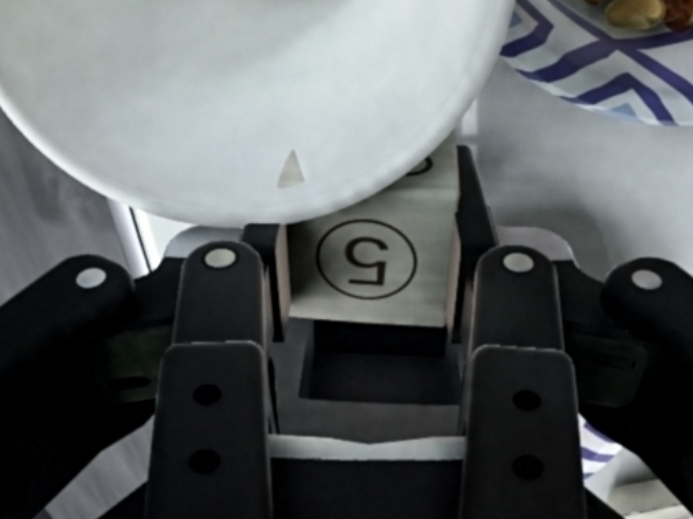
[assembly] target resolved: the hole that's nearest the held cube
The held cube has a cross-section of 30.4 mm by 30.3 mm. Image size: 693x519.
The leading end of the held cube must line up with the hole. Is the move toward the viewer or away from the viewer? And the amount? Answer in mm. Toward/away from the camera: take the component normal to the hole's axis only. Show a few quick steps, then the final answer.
Leading end at (371, 274), hole at (381, 347)
Gap along the axis ≈ 13.8 mm
Pushed straight in, it lands at (369, 323)
Its miss has a component of 22.6 px away from the viewer
Scale that way ≈ 3.16 px/mm
Offset = 22.6 / 3.16 = 7.2 mm
Answer: 7.2 mm toward

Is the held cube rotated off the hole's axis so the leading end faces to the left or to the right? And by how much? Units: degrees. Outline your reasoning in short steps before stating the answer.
Leading end at (371, 274)
10 mm back along its center line: (372, 235)
If it were straight, that would be at (373, 235)
The difference has a component of 1.1 px to the left
At about 5.05 px/mm, that's 1.1 / 5.05 = 0.2 mm
Its rear end leans asin(0.2 / 10) = 1° that way, so its leading end points to the right
Answer: 1° right

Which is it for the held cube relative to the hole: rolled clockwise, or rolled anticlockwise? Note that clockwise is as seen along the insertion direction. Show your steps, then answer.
Across its leading end, its midline runs from (298, 269) to (445, 278)
Matched to the hole, that would run from (298, 271) to (444, 276)
So it's rolled about 3° clockwise
Answer: clockwise

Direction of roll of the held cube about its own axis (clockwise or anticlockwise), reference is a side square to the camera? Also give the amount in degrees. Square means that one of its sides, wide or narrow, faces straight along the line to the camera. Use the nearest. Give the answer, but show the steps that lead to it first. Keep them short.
Across its leading end, its midline runs from (298, 269) to (445, 278)
Square to the camera, that would run from (298, 272) to (444, 275)
So it's rolled about 4° clockwise
Answer: 4° clockwise
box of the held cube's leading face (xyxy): [285, 228, 445, 328]
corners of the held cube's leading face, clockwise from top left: (310, 228), (444, 236), (445, 328), (285, 317)
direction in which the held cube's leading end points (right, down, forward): [-0.03, 0.90, 0.43]
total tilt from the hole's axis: 1°
